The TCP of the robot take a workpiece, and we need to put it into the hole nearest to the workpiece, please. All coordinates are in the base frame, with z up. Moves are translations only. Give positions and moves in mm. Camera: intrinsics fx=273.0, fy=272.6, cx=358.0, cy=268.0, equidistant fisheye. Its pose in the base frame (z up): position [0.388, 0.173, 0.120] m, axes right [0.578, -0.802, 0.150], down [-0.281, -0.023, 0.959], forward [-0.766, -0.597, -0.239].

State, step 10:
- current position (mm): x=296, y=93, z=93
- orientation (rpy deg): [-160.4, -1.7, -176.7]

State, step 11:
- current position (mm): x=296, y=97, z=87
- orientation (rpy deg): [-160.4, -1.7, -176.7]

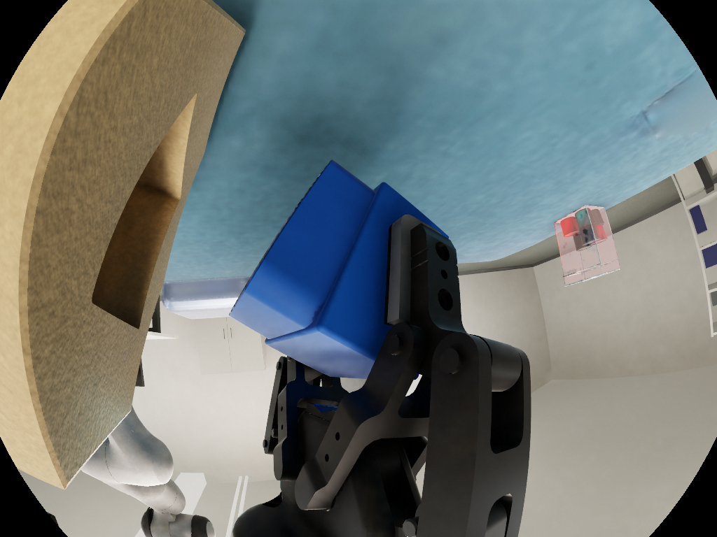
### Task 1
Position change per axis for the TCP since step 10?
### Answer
x=0, y=4, z=-6
